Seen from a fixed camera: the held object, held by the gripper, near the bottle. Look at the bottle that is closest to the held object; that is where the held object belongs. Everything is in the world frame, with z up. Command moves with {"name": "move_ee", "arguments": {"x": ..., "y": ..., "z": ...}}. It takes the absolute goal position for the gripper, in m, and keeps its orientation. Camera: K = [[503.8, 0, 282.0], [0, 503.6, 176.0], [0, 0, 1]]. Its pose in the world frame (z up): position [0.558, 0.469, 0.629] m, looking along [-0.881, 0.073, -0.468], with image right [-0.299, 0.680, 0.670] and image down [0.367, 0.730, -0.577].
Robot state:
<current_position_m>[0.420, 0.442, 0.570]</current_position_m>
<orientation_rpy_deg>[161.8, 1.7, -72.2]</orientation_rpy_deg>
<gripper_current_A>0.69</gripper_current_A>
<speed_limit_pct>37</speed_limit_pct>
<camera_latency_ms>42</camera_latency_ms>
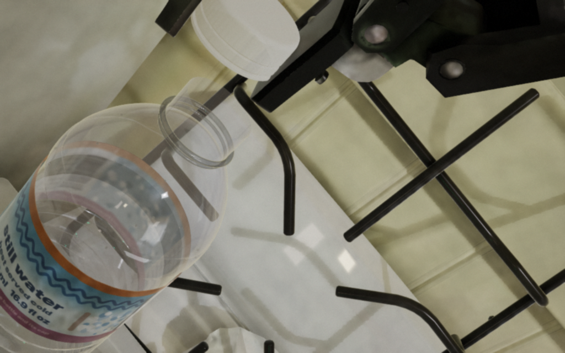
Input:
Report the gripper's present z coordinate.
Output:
0.570

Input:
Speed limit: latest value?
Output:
37%

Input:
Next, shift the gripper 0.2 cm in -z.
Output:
{"name": "move_ee", "arguments": {"x": 0.420, "y": 0.442, "z": 0.568}}
